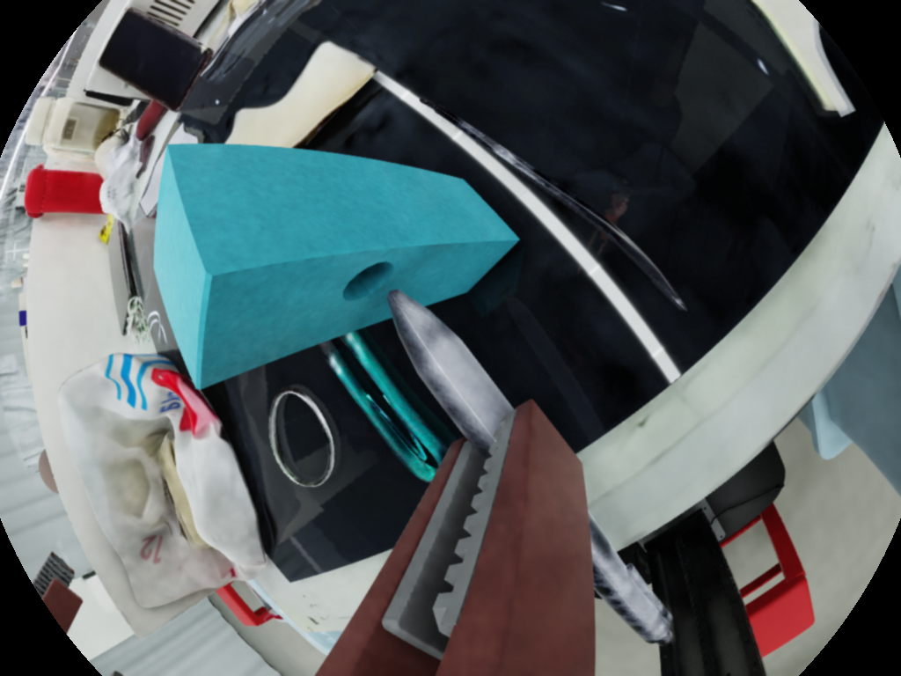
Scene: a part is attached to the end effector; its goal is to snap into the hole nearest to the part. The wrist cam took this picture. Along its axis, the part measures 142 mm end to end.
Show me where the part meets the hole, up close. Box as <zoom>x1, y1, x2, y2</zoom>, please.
<zoom>310, 210, 580, 480</zoom>
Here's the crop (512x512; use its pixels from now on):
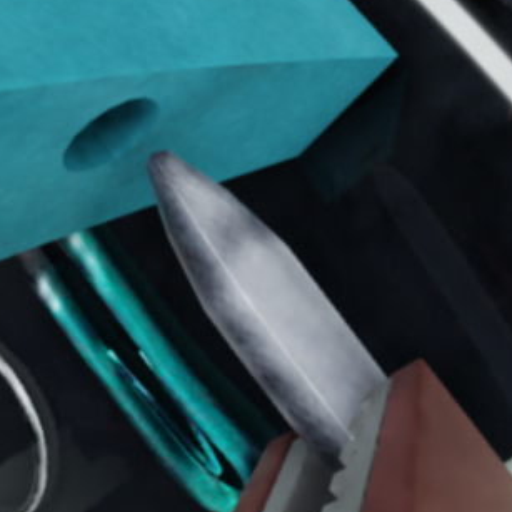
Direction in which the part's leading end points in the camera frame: [-0.61, -0.80, 0.00]

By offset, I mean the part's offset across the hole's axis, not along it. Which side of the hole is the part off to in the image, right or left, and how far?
Right, 2.2 mm

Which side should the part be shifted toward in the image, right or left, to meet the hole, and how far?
Left, 2.2 mm
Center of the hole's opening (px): (112, 135)
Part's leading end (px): (151, 151)
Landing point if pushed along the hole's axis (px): (142, 139)

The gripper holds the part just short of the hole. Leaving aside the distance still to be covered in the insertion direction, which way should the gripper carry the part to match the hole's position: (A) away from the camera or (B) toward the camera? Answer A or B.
B

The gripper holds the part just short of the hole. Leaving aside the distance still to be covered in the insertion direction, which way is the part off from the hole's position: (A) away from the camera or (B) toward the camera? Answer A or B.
A

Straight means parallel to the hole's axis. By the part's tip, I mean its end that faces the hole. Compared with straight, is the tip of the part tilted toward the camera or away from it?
The tip is tilted 7.4° toward the camera.
